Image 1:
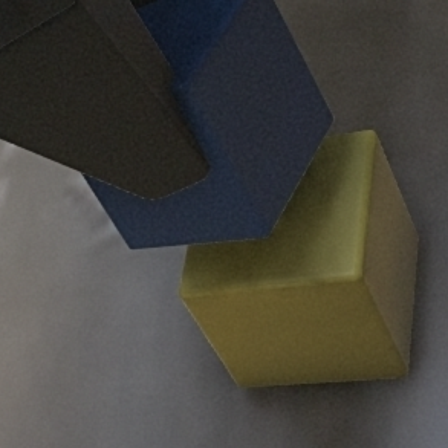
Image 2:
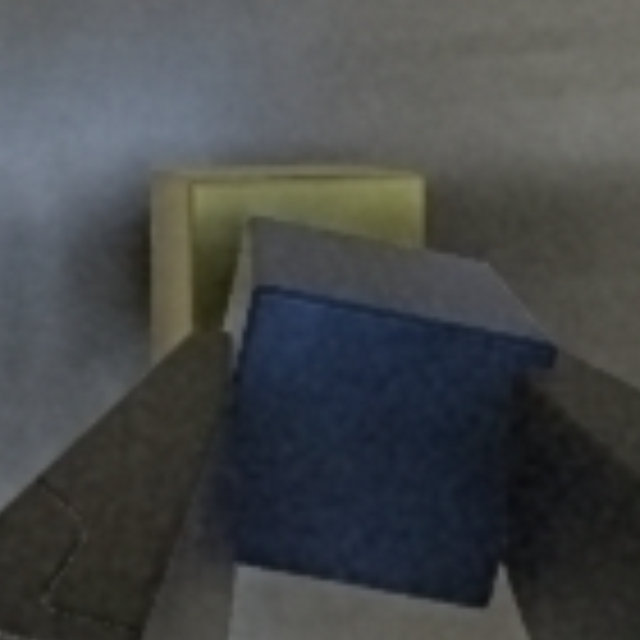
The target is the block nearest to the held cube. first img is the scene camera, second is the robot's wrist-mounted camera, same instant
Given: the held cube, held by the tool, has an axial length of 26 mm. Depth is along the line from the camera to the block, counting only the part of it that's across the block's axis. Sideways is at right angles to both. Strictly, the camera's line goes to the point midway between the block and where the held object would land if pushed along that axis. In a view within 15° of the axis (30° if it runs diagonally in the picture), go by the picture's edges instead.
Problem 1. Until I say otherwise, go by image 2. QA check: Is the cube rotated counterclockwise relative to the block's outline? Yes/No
No
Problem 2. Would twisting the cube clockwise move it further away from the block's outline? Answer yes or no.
Yes
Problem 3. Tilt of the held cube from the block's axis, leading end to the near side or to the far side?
far side
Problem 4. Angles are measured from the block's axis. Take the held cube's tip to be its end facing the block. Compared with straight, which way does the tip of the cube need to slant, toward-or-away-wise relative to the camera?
Toward the camera
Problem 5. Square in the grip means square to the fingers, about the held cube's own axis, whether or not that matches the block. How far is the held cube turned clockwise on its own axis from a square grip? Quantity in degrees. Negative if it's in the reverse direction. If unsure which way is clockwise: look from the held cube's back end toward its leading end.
13
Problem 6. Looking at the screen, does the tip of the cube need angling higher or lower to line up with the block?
Lower
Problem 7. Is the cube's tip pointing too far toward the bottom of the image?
No
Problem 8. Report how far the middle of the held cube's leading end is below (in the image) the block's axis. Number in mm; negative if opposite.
2.8
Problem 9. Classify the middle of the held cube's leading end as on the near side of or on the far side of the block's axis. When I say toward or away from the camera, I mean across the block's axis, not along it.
far side
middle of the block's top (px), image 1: (275, 210)
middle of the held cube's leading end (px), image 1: (231, 186)
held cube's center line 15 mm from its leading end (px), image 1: (185, 105)
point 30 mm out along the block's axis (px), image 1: (203, 72)
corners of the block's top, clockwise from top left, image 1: (201, 152), (376, 125), (360, 277), (174, 295)
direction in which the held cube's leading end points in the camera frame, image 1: [0.52, 0.70, 0.48]
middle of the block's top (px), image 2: (312, 300)
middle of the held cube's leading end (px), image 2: (343, 347)
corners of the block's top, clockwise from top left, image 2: (189, 177), (428, 172), (429, 415), (192, 433)
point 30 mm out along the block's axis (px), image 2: (417, 353)
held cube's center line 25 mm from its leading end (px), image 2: (374, 450)
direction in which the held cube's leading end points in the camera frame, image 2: [-0.02, -0.18, 0.98]
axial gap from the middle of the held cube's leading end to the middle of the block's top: 7.7 mm
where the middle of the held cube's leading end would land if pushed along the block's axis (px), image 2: (321, 334)
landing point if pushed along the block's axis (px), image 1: (249, 219)
